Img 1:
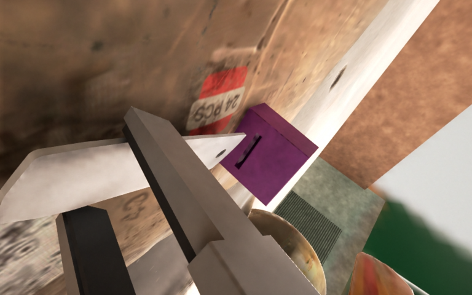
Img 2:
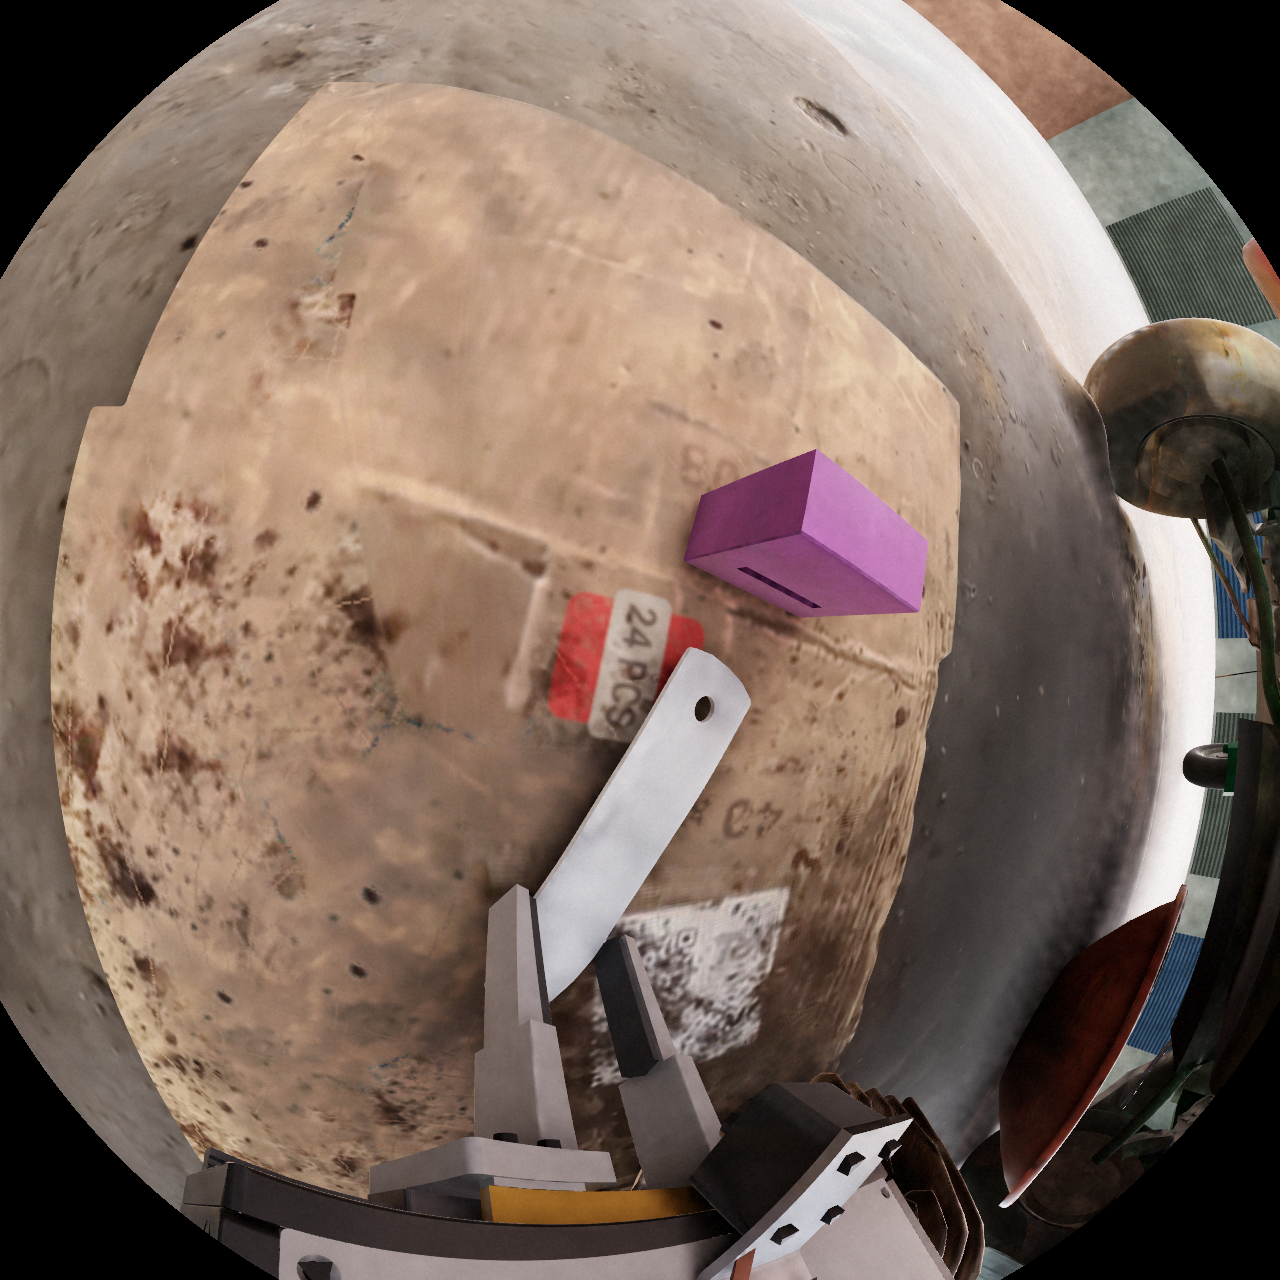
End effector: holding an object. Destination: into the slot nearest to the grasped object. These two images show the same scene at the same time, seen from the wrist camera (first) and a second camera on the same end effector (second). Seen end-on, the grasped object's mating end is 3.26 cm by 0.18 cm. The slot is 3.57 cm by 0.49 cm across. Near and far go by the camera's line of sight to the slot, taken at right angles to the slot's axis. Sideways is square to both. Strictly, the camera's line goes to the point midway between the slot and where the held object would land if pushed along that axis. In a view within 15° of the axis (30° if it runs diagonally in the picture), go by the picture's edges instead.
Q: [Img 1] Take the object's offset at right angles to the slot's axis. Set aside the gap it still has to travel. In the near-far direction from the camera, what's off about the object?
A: It's too near the camera.
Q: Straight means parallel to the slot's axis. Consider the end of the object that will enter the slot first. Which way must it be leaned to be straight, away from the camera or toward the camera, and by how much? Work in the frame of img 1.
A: Toward the camera, 16°
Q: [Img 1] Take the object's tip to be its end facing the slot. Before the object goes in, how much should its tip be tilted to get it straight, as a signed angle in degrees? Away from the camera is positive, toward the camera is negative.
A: -16°
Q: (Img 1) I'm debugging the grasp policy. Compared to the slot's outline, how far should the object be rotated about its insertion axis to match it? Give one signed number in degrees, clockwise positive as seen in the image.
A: -8°
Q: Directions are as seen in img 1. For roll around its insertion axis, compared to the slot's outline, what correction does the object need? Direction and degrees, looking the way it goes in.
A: Counterclockwise 8°
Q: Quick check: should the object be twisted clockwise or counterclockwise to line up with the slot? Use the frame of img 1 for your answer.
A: counterclockwise
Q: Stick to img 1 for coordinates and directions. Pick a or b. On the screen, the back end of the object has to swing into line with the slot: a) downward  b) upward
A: a
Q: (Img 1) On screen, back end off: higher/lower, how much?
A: Higher, 7°
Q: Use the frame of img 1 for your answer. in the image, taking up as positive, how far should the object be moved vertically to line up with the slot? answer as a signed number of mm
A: -7 mm
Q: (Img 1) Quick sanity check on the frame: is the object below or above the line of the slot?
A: Above
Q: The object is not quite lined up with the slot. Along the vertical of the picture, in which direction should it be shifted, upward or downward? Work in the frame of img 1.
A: Downward
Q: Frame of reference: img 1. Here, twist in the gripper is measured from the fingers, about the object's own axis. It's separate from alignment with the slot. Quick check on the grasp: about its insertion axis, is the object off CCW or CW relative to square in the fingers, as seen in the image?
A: CW
